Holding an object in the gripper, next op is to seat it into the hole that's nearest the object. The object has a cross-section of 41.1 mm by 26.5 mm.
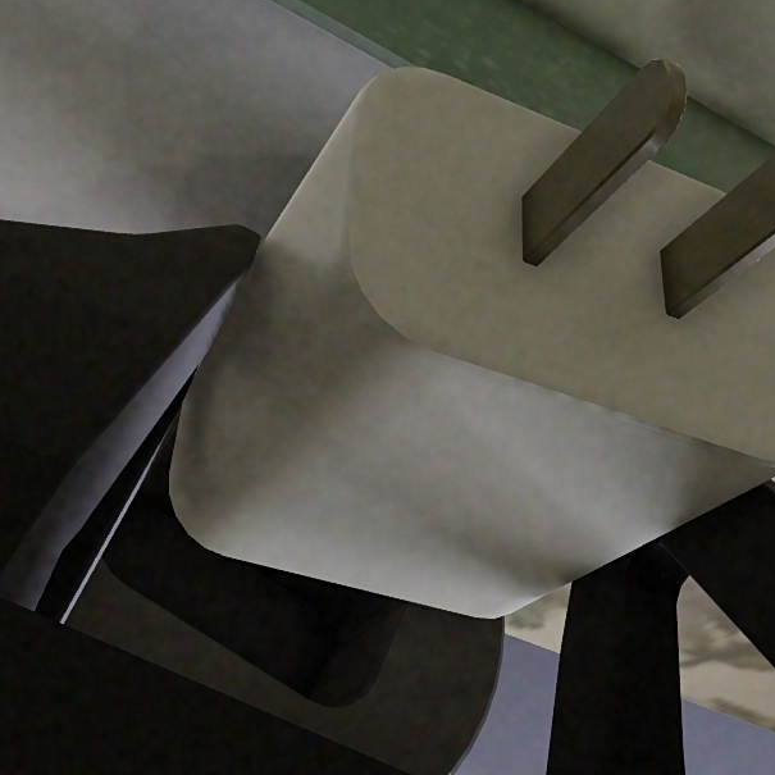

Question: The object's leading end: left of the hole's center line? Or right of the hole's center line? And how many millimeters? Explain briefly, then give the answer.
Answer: Leading end at [361, 472], hole at [264, 557]
Gap along the axis ≈ 36.7 mm
Pushed straight in, it lands at [247, 589]
Its miss has a component of 15.4 px left
Scale that way ≈ 7.12 px/mm
Offset = 15.4 / 7.12 = 2.2 mm
=> left, 2.2 mm
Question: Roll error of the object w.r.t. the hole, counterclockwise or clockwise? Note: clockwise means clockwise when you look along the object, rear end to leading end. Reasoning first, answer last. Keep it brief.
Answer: Across its leading end, its midline runs from [176, 420] to [526, 519]
Matched to the hole, that would run from [200, 363] to [517, 577]
So it's rolled about 21° counterclockwise
=> counterclockwise
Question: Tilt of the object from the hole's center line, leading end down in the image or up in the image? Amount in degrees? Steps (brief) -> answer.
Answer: Leading end at [361, 472]
50 mm back along its center line: [668, 198]
If it were straight, that would be at [655, 172]
The difference has a component of 23.7 px down in the image
At about 10.93 px/mm, that's 23.7 / 10.93 = 2.2 mm
Its rear end leans asin(2.2 / 50) = 3° that way, so its leading end points up in the image
=> up, 3°
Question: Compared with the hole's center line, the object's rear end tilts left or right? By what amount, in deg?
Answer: right, 1°
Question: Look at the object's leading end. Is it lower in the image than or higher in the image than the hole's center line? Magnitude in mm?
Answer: lower, 4.9 mm
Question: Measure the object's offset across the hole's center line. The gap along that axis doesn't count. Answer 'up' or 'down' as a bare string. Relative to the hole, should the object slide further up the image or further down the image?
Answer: up
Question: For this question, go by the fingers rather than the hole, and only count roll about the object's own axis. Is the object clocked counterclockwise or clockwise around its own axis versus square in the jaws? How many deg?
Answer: counterclockwise, 13°
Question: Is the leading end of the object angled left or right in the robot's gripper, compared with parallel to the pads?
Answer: left
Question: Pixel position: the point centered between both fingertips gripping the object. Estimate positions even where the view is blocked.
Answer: [433, 372]
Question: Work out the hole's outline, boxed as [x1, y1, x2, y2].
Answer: [100, 420, 410, 707]
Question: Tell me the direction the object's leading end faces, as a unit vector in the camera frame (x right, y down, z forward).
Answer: [-0.42, 0.46, 0.79]
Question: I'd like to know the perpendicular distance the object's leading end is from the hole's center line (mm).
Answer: 5.4 mm
